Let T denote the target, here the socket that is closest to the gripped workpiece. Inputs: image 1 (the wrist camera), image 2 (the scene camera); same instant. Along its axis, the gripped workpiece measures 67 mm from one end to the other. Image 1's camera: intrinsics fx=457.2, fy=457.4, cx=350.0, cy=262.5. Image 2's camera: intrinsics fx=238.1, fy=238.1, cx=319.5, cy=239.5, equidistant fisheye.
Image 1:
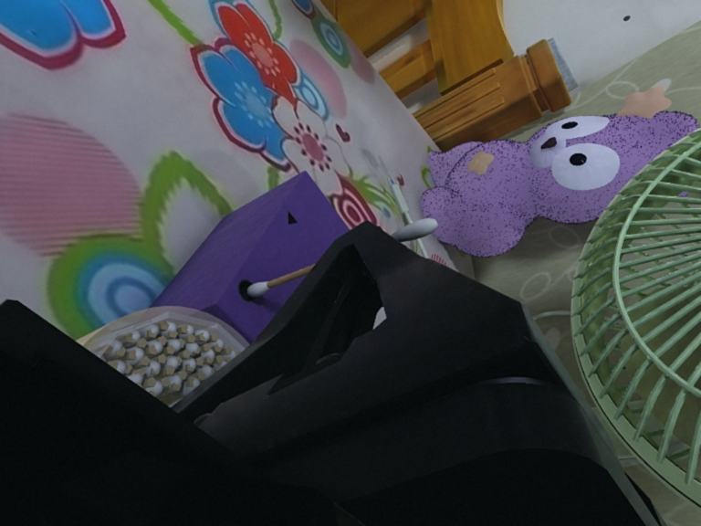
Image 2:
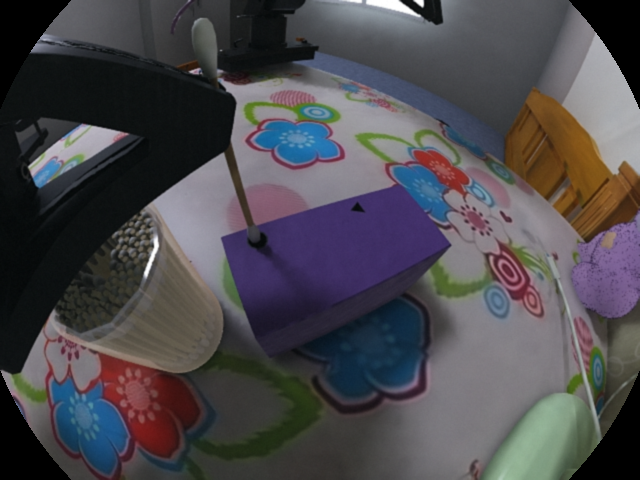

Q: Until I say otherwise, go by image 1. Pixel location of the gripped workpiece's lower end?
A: (248, 292)

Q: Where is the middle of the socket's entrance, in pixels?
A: (247, 290)

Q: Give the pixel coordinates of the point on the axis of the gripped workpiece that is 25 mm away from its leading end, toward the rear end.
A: (305, 271)

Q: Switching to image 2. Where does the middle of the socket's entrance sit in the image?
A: (257, 239)

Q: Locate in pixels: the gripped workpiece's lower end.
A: (256, 240)

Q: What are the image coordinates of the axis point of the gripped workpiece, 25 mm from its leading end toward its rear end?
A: (239, 188)

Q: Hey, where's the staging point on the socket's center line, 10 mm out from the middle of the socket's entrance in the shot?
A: (254, 221)

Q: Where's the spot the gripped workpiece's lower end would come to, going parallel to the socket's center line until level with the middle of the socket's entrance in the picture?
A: (256, 241)

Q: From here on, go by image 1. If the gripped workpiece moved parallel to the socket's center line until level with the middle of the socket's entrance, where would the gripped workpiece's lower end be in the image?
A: (247, 293)

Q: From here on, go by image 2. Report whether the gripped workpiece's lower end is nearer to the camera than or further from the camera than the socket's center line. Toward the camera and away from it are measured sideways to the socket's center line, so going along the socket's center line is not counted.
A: Nearer

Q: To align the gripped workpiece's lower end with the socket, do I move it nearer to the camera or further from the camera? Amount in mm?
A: 0.6 mm further

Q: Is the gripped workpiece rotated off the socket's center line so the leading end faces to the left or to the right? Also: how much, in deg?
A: 5 degrees right

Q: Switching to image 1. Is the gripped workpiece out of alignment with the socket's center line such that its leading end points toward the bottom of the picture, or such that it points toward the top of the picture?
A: Up

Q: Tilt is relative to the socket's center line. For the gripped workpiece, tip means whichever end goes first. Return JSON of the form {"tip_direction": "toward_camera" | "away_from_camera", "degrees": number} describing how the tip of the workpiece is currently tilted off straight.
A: {"tip_direction": "away_from_camera", "degrees": 5}

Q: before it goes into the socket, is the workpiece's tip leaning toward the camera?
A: no
